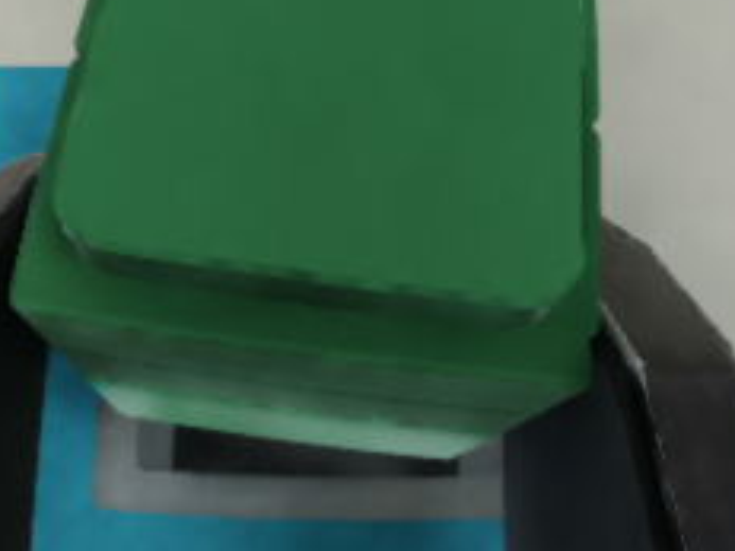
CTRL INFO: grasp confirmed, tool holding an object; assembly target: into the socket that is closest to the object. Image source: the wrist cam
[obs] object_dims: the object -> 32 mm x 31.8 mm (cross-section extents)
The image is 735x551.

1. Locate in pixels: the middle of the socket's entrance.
[321, 299]

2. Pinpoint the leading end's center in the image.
[307, 279]

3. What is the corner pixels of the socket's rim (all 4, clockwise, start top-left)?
[159, 133], [488, 141], [501, 475], [135, 469]

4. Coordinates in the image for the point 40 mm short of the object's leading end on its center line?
[339, 71]

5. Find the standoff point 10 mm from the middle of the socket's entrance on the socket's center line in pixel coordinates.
[323, 275]

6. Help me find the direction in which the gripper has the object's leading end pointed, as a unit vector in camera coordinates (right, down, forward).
[-0.06, 0.42, 0.91]

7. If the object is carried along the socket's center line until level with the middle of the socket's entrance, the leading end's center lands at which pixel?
[307, 298]

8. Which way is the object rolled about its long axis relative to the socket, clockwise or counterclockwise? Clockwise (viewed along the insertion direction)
clockwise

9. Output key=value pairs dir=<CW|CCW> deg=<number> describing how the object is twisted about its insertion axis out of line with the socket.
dir=CW deg=6

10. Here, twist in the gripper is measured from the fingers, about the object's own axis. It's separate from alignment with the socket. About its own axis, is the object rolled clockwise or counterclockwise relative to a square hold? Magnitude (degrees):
clockwise, 6°

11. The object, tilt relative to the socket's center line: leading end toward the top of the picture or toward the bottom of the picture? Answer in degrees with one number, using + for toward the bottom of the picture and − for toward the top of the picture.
2

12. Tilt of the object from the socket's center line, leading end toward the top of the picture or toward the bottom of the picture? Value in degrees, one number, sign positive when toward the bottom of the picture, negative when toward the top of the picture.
2

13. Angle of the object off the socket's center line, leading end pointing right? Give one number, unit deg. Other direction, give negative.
-2

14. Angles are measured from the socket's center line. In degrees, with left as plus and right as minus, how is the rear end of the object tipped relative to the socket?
-2°
